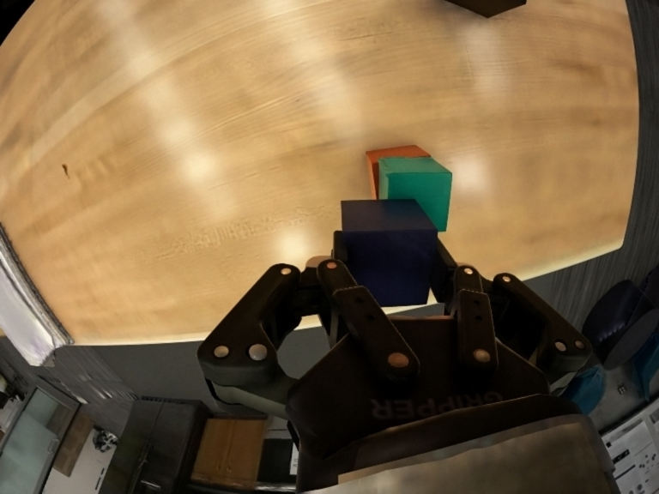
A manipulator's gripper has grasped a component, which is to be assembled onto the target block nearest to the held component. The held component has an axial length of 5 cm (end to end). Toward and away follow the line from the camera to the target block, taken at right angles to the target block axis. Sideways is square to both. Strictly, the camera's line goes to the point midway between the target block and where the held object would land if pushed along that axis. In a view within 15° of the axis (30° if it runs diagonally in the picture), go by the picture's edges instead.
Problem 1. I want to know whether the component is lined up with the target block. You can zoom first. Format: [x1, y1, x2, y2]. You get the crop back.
[240, 110, 470, 340]
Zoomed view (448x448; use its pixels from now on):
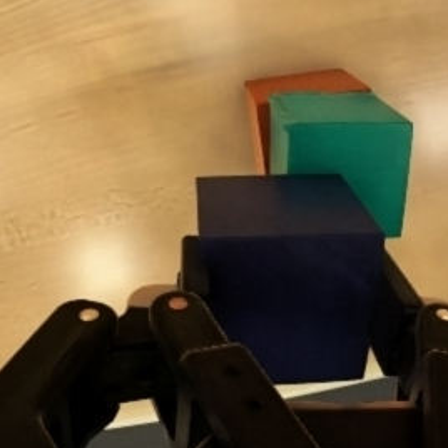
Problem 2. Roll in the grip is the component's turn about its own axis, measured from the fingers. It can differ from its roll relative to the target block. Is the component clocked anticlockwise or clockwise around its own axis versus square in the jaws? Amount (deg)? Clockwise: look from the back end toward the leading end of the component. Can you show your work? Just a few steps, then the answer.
Across its leading end, its midline runs from (198, 242) to (336, 238)
Square in the fingers, that would run from (198, 236) to (335, 244)
So it's rolled about 6° anticlockwise
So: 6° anticlockwise
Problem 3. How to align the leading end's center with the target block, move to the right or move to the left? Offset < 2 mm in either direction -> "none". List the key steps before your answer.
Leading end at (268, 240), target block at (347, 183)
Gap along the axis ≈ 1.9 mm
Pushed straight on, it lands at (267, 237)
Its miss has a component of 95.2 px to the left
Scale that way ≈ 2.83 px/mm
Offset = 95.2 / 2.83 = 33.6 mm
So: right
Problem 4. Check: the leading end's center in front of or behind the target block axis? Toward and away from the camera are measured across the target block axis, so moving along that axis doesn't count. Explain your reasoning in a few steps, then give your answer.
Leading end at (268, 240), target block at (347, 183)
Gap along the axis ≈ 1.9 mm
Pushed straight on, it lands at (267, 237)
Its miss has a component of 16.0 px away from the viewer
Scale that way ≈ 2.56 px/mm
Offset = 16.0 / 2.56 = 6.2 mm
So: behind
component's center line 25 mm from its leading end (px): (278, 274)
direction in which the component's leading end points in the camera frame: [0.02, -0.47, 0.88]
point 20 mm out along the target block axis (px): (362, 206)
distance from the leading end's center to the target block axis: 34.3 mm
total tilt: 1°
